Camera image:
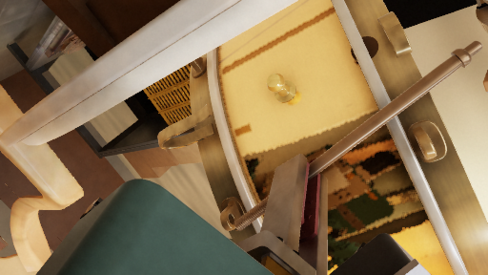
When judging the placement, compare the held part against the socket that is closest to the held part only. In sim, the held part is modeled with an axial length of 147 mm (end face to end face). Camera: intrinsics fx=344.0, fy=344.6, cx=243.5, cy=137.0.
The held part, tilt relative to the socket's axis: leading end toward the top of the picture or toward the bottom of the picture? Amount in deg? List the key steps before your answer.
Leading end at [237, 226]
50 mm back along its center line: [305, 175]
If it were straight, that would be at [318, 197]
The difference has a component of 25.0 px toward the top of the picture
At about 1.97 px/mm, that's 25.0 / 1.97 = 12.7 mm
Its tail end leans asin(12.7 / 50) = 15° that way, so its leading end points toward the bottom of the picture
=> Down, 15°
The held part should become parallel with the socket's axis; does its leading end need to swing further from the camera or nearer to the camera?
Nearer
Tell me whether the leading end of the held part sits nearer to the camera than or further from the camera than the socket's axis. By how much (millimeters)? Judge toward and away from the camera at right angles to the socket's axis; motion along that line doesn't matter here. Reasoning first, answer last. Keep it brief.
Leading end at [237, 226], socket at [231, 219]
Gap along the axis ≈ 6.2 mm
Pushed straight in, it lands at [228, 229]
Its miss has a component of 7.1 px nearer to the camera
Scale that way ≈ 0.82 px/mm
Offset = 7.1 / 0.82 = 8.7 mm
=> Nearer, 8.7 mm
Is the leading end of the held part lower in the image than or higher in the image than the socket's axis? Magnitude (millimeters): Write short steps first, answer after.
Leading end at [237, 226], socket at [231, 219]
Gap along the axis ≈ 6.2 mm
Pushed straight in, it lands at [228, 229]
Its miss has a component of 8.9 px toward the bottom of the picture
Scale that way ≈ 1.75 px/mm
Offset = 8.9 / 1.75 = 5.1 mm
=> Lower, 5.1 mm
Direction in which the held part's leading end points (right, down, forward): [-0.72, 0.62, 0.33]
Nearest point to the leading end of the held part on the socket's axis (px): [240, 215]
